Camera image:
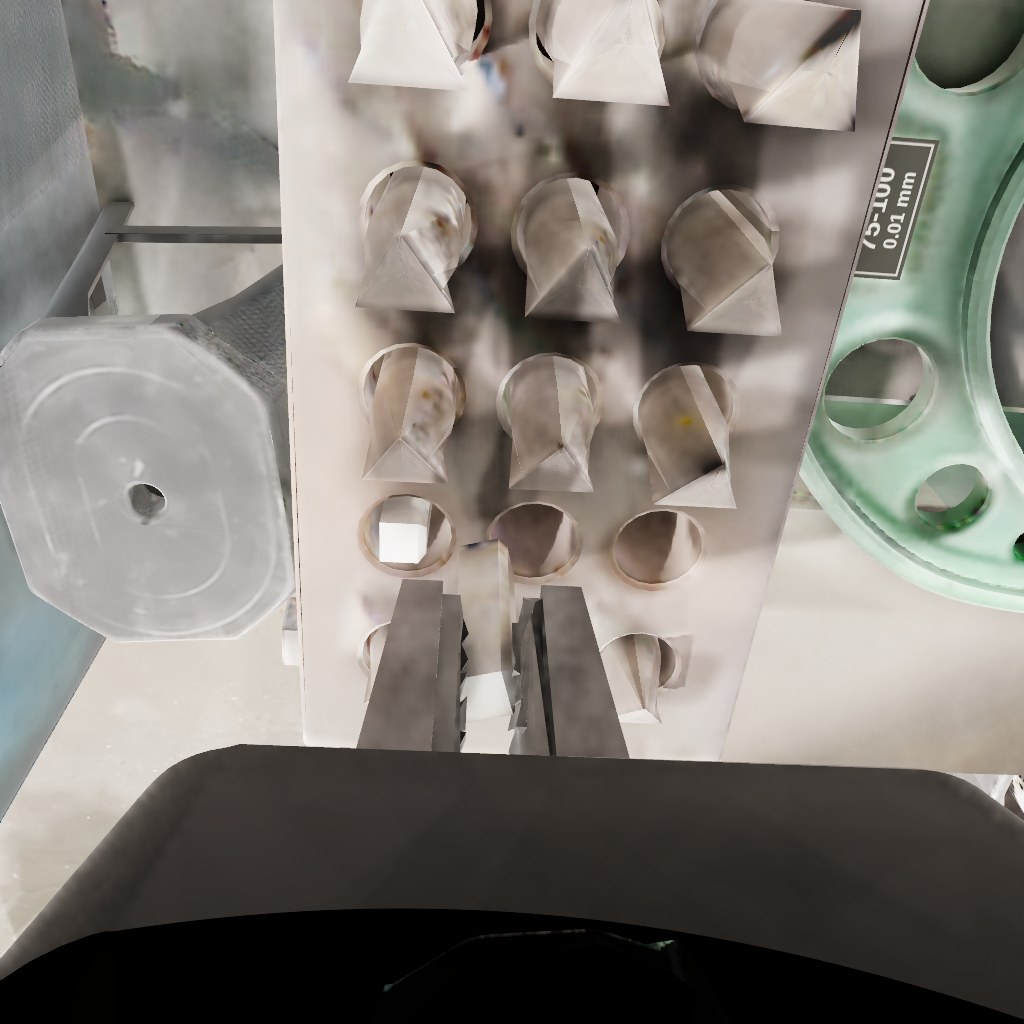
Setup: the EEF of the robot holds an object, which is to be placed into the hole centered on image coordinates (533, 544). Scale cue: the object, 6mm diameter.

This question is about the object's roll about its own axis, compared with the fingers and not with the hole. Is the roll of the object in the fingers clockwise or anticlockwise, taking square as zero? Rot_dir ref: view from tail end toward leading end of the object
anticlockwise
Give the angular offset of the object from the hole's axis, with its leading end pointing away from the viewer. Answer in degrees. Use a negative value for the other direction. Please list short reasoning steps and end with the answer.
If it were straight, the object would be seen about 33° from end-on
It's seen about 32° from end-on
Its tail end leans 33 - 32 = 1° toward the viewer, so its leading end points away from the viewer
So: 1
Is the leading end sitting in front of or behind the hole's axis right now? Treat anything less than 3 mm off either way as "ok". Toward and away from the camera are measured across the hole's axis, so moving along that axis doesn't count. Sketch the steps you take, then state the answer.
Leading end at [487, 560], hole at [533, 544]
Gap along the axis ≈ 3.9 mm
Pushed straight in, it lands at [488, 544]
Its miss has a component of 1.0 px toward the viewer
Scale that way ≈ 6.32 px/mm
Offset = 1.0 / 6.32 = 0.2 mm
So: ok
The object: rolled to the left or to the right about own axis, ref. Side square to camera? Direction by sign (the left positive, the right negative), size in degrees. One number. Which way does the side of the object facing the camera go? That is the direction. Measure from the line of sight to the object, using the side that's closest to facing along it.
12
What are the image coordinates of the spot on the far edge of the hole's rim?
[534, 581]
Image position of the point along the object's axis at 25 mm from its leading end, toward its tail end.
[488, 686]
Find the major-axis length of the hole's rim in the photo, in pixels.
90 px
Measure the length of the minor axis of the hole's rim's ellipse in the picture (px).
75 px
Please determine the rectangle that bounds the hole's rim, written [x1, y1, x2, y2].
[489, 505, 578, 581]
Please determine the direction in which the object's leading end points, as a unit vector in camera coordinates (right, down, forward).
[-0.02, -0.49, 0.87]
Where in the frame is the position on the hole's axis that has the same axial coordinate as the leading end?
[534, 560]
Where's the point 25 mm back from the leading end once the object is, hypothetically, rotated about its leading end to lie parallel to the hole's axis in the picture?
[486, 690]
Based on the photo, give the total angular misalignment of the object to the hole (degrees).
1 degree
